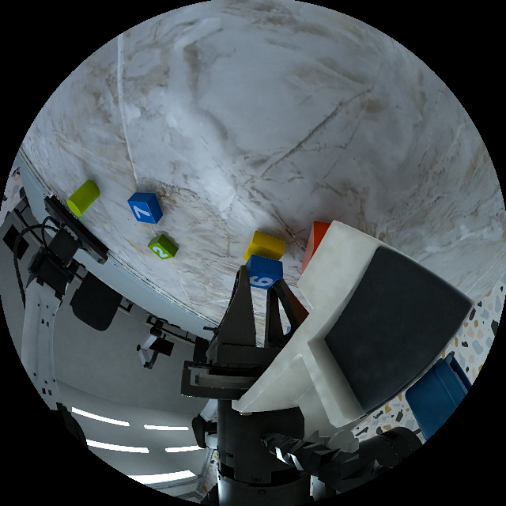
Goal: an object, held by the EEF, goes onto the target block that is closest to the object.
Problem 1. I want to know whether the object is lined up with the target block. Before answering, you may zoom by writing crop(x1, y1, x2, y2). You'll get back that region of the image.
crop(200, 220, 300, 320)
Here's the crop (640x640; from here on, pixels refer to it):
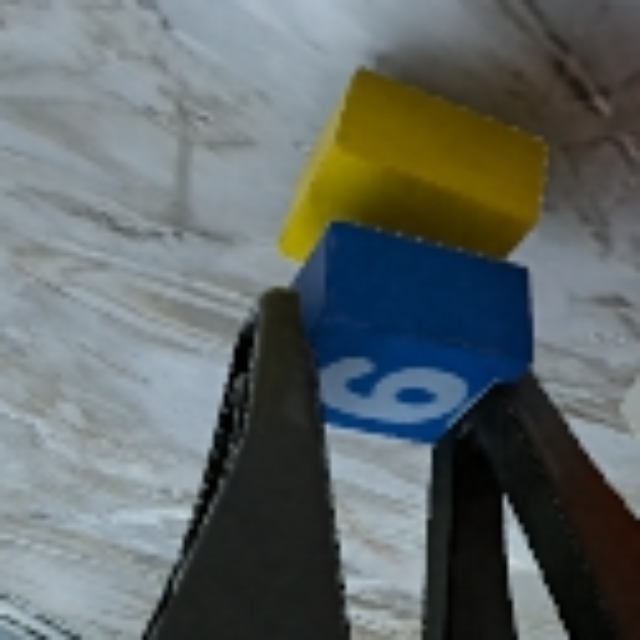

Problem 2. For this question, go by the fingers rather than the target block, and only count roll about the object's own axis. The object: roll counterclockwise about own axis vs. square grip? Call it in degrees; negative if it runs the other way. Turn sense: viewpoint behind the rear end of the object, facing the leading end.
-1.0

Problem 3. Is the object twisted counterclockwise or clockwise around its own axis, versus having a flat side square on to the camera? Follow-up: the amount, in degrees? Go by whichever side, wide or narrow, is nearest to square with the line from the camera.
21.9° clockwise

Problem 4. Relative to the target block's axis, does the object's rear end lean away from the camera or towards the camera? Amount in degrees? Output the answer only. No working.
0.9° towards

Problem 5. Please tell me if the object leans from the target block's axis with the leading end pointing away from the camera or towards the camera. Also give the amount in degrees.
0.9° away

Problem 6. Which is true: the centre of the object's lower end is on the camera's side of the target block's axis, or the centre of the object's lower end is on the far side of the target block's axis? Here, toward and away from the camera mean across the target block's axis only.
Far side

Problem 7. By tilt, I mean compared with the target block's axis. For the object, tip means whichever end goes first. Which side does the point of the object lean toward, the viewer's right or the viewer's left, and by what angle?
The viewer's left, 9.9°

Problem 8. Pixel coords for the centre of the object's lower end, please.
[393, 293]

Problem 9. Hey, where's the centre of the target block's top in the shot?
[399, 241]

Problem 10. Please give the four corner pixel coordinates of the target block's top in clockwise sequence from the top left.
[332, 145], [539, 225], [455, 321], [273, 255]

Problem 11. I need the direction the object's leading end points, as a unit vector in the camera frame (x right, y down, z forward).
[0.04, -0.80, 0.60]

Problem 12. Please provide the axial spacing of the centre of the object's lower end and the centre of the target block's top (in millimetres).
6

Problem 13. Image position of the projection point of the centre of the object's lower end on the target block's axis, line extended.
[390, 279]

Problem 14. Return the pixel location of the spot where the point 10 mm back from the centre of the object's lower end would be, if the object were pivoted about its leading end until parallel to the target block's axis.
[379, 355]

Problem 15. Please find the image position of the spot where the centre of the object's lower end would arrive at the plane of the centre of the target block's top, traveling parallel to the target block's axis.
[402, 255]

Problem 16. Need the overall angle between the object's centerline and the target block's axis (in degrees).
9.9
